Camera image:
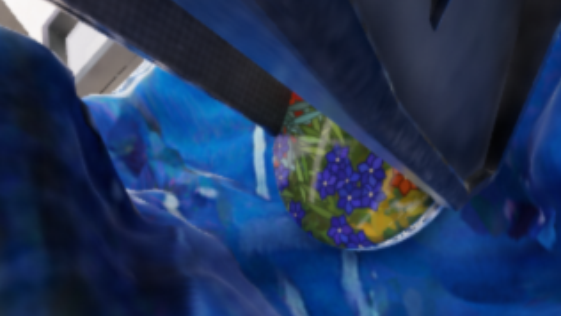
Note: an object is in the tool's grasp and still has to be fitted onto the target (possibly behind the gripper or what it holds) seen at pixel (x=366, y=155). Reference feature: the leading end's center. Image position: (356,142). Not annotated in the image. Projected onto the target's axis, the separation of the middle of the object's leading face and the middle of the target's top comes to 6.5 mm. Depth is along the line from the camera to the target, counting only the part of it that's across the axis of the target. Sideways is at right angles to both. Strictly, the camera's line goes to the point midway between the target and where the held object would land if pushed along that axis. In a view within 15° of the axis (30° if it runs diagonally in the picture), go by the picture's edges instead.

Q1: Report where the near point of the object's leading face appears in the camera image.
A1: (427,213)

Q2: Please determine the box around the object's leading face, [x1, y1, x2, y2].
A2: [279, 26, 464, 248]

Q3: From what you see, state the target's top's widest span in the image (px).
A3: 203 px

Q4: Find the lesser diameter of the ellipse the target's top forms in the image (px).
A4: 158 px

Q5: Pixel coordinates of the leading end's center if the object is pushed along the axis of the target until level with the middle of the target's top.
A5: (369,155)

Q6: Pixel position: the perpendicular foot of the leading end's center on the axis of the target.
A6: (353,141)

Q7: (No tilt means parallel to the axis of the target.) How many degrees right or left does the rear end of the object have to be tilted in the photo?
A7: 14° right.

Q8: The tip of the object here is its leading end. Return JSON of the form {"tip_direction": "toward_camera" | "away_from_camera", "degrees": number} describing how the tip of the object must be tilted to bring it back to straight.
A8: {"tip_direction": "toward_camera", "degrees": 4}

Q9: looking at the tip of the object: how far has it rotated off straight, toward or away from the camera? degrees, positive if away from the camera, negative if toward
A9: +4°
